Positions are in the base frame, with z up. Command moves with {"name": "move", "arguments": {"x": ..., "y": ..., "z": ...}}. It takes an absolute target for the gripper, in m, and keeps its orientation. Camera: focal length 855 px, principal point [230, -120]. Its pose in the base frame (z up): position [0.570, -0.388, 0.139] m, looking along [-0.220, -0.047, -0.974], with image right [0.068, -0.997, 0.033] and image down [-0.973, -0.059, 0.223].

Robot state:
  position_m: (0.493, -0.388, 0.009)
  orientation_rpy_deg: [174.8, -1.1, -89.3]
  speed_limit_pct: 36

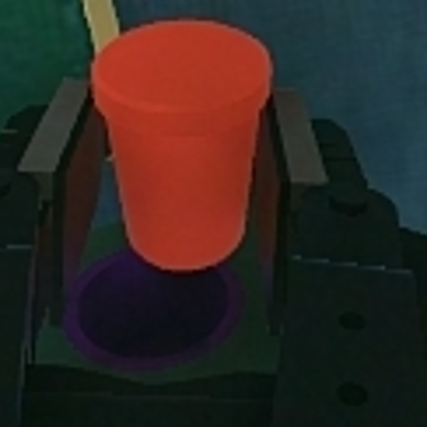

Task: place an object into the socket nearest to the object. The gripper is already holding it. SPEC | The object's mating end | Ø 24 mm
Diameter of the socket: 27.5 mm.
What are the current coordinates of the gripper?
(0.493, -0.388, 0.009)
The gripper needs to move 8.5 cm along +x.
{"name": "move", "arguments": {"x": 0.578, "y": -0.388, "z": 0.009}}
